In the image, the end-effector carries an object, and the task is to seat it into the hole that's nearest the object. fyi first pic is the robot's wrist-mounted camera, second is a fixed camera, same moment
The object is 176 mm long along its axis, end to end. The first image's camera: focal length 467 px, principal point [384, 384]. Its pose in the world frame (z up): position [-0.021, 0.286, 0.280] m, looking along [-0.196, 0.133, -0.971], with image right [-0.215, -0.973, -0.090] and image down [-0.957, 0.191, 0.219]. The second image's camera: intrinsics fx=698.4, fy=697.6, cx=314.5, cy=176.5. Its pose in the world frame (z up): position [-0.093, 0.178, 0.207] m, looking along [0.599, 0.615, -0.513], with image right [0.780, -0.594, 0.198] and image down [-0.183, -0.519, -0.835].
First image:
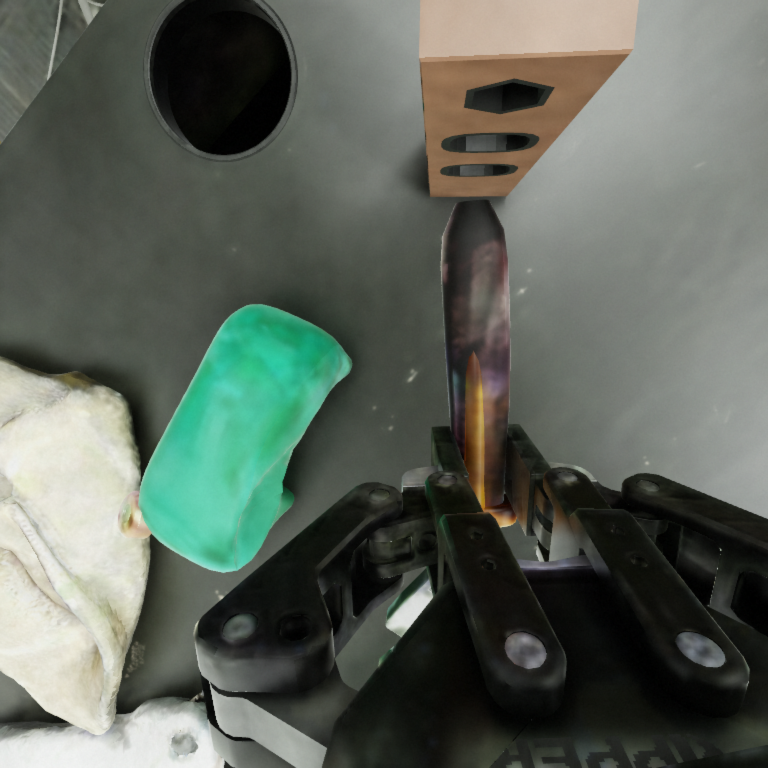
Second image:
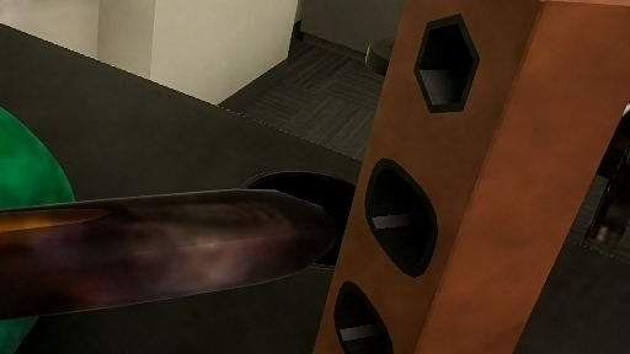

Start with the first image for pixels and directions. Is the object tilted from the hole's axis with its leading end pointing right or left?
Left
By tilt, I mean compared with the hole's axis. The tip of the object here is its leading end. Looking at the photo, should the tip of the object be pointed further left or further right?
It should be pointed further right.
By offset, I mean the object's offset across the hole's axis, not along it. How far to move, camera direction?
3.6 mm toward the camera.
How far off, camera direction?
3.6 mm too far from the camera.
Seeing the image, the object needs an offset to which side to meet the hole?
The right
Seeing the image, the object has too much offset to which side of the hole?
The left
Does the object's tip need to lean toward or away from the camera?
It needs to lean toward the camera.
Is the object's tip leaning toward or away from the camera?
It's leaning away from the camera.
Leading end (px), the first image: [472, 202]
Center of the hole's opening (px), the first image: [488, 143]
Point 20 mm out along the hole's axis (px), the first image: [485, 212]
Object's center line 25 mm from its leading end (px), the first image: [472, 281]
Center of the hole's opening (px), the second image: [398, 216]
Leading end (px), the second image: [323, 227]
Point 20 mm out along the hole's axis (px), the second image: [319, 224]
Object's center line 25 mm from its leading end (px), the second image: [219, 236]
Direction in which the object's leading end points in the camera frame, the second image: [0.86, -0.04, 0.51]
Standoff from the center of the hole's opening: 16.3 mm
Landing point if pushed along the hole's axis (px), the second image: [385, 220]
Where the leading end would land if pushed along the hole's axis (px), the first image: [475, 147]
